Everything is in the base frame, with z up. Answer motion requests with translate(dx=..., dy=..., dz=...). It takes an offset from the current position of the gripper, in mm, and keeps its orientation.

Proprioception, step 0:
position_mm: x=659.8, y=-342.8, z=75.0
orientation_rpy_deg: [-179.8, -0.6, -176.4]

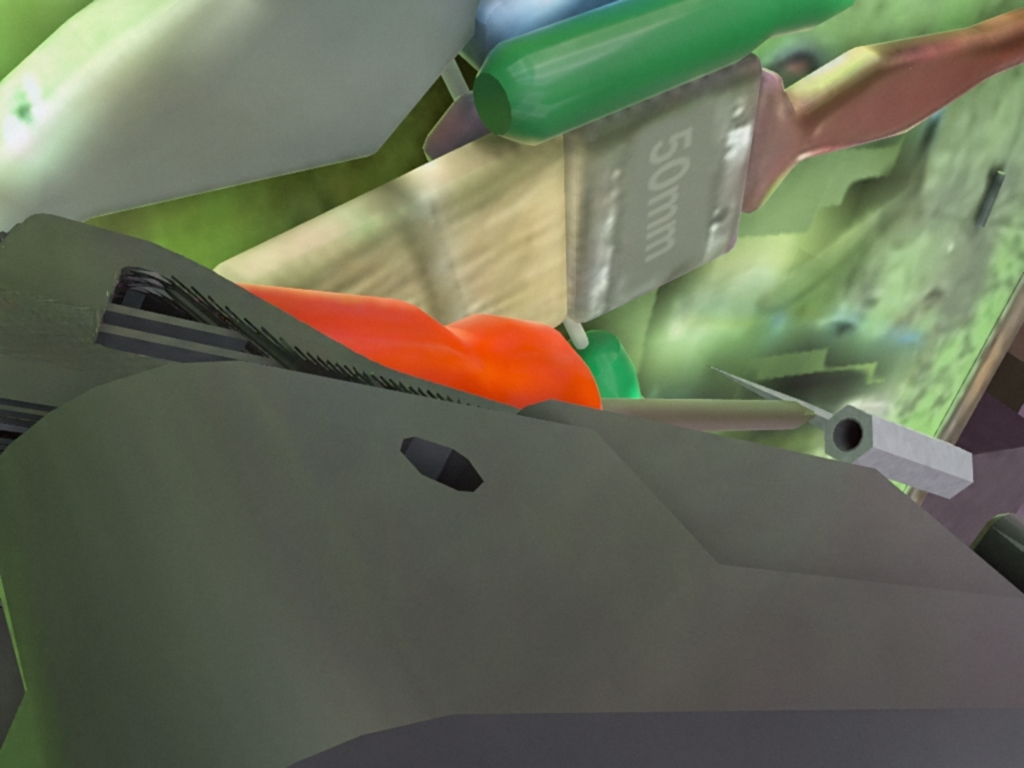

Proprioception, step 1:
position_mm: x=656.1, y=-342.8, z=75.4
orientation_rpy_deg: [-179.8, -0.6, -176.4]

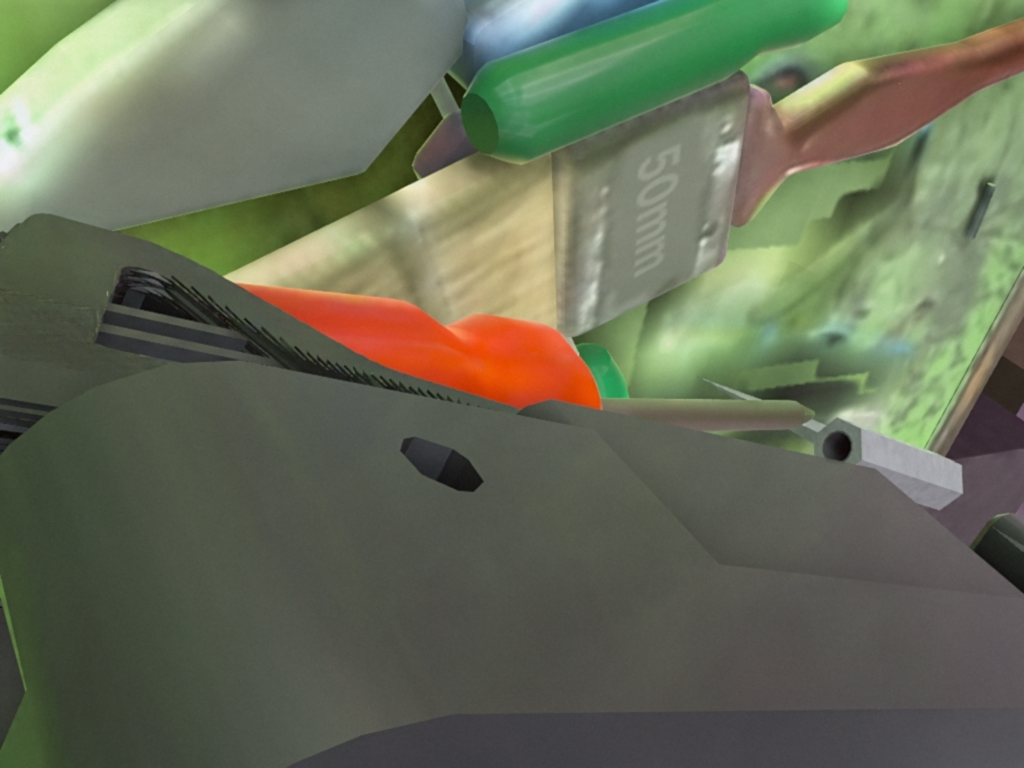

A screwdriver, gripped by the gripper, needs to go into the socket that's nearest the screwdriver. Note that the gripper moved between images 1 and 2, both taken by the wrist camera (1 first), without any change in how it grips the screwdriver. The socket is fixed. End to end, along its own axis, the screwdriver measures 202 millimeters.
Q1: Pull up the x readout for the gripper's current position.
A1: 656.1
